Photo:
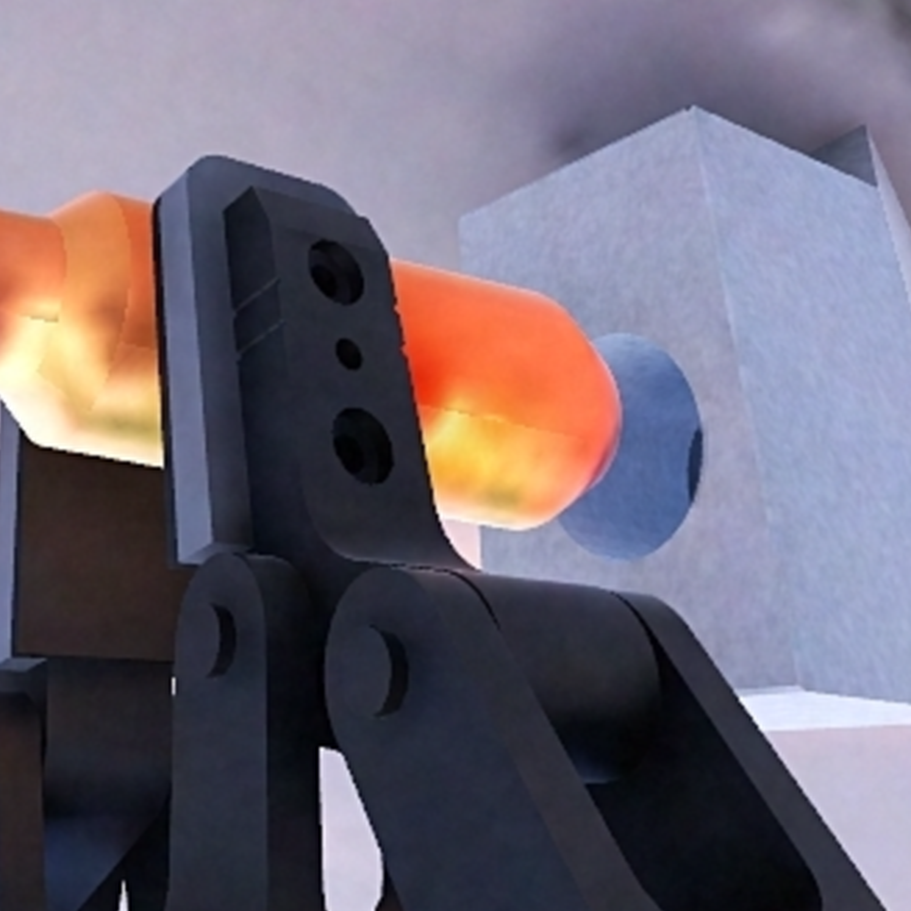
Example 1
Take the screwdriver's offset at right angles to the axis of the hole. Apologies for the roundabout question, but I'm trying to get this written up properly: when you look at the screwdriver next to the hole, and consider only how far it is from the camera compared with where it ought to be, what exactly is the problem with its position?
It's too close to the camera
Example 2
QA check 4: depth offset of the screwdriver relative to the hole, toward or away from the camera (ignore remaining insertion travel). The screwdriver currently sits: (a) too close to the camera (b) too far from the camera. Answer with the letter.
a
